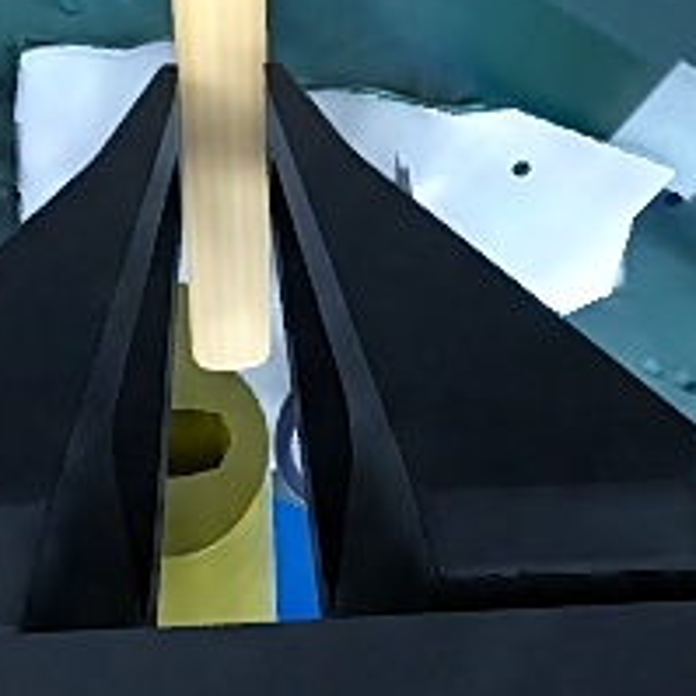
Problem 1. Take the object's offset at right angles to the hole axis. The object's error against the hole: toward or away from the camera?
Away
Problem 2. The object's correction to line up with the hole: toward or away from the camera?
Toward
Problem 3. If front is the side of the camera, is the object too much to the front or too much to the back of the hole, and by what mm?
Too much to the back, 2.0 mm.
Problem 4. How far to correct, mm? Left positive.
11.7 mm
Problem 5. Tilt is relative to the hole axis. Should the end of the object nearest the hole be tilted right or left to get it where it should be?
right
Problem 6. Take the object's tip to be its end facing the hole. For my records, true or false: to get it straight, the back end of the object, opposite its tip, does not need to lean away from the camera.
True
